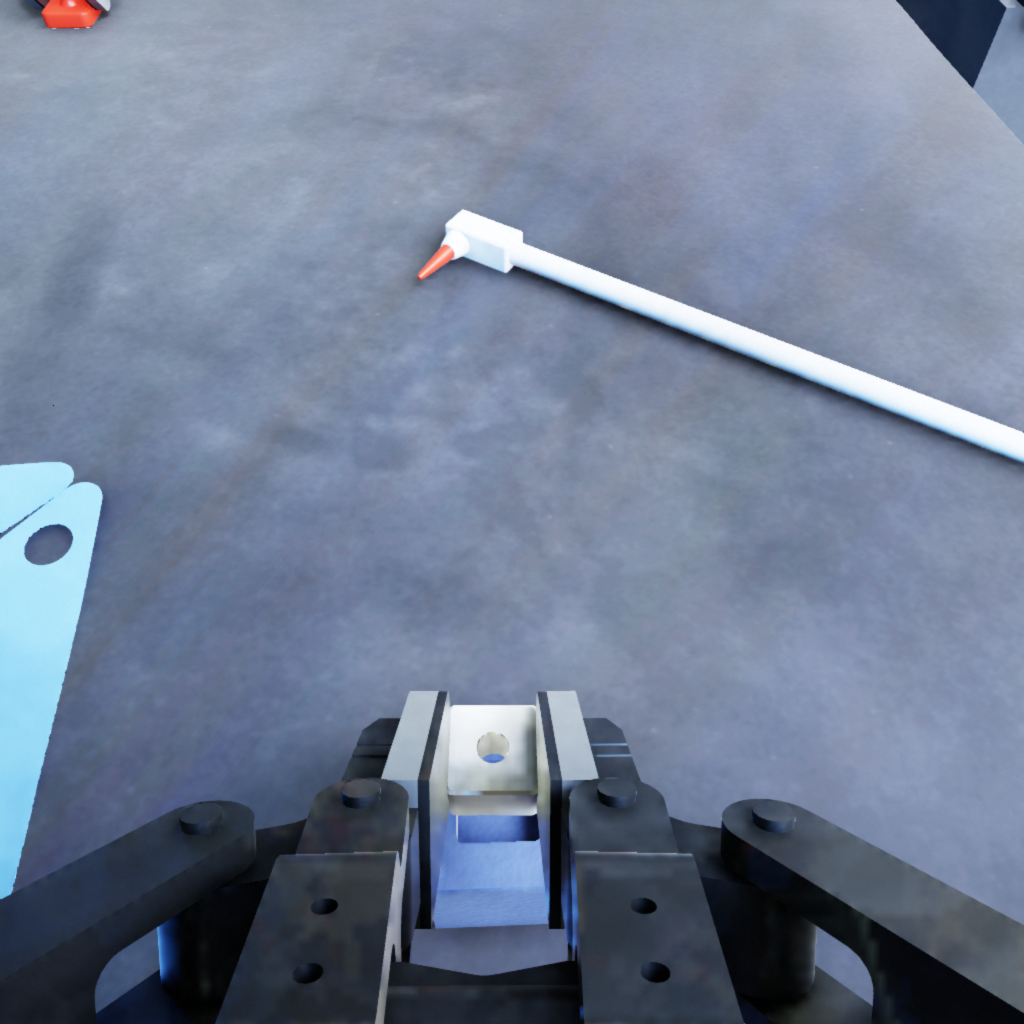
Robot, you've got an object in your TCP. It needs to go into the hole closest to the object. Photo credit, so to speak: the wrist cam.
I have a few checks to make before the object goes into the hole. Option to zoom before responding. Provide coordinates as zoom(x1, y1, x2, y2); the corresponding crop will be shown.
zoom(380, 700, 630, 950)
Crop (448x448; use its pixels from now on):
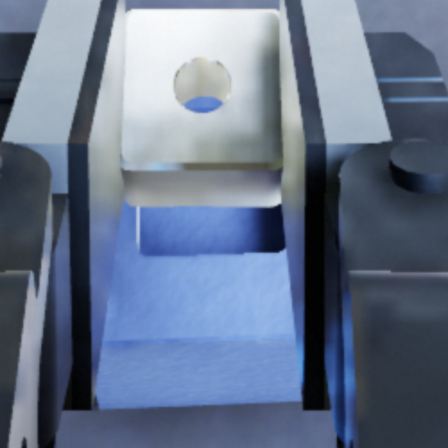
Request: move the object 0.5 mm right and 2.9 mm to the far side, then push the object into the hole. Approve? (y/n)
No. Twist the object 2 deg counterclockwise, as seen from its back end. Then make that move, and slide it straight in.
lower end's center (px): [204, 128]
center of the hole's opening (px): [211, 179]
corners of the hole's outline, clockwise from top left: [137, 110], [280, 105], [289, 251], [136, 257]
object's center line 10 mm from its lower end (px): [202, 92]
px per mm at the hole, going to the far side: 8.4
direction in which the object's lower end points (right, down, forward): [0.00, 0.60, 0.80]
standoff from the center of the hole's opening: 23.2 mm
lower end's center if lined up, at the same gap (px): [208, 101]
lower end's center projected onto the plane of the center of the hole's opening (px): [207, 204]
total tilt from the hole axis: 1 deg
